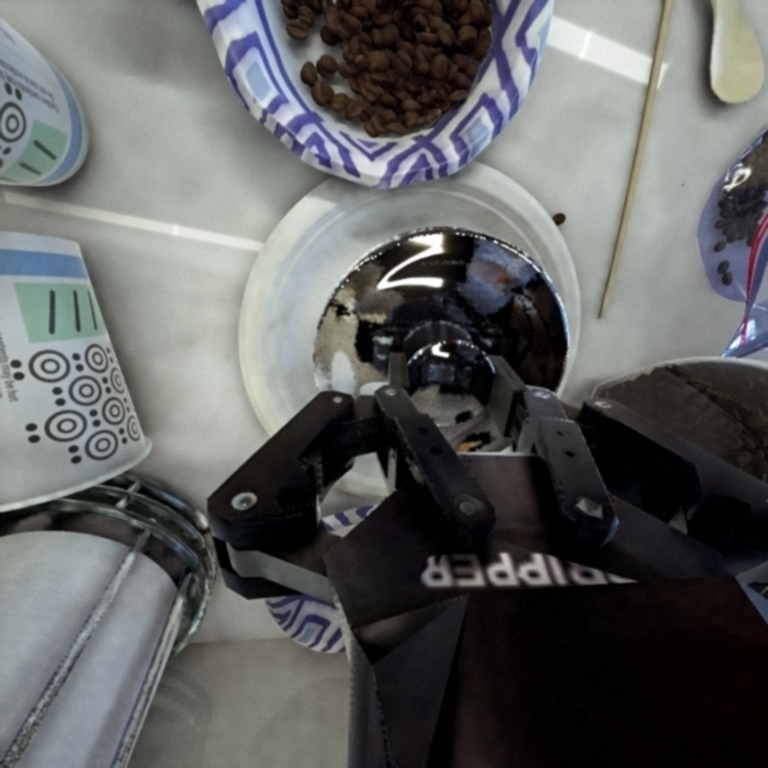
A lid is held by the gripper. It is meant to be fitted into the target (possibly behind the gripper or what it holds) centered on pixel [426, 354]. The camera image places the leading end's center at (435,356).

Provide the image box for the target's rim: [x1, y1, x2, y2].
[267, 181, 562, 482]
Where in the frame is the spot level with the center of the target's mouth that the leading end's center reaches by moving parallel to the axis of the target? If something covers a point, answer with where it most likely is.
(418,341)
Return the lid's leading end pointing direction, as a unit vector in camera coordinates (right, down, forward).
[-0.01, -0.41, 0.91]
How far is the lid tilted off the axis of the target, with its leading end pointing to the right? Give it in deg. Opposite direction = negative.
10
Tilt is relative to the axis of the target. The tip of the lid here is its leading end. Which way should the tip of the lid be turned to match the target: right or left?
Left
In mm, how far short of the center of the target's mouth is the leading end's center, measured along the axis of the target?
33.5 mm
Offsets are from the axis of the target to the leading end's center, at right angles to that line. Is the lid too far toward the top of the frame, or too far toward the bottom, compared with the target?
Too far toward the top
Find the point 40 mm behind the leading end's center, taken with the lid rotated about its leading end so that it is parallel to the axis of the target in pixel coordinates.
(464,381)
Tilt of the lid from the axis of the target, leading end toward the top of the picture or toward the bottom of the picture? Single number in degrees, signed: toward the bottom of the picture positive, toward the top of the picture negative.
-3
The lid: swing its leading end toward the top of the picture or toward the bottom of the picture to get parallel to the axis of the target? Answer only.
down
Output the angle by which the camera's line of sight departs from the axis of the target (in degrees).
24°
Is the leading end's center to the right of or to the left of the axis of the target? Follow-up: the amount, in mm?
left, 5.4 mm
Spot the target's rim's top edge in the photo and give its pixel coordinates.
(433,179)
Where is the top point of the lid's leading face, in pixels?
(443,226)
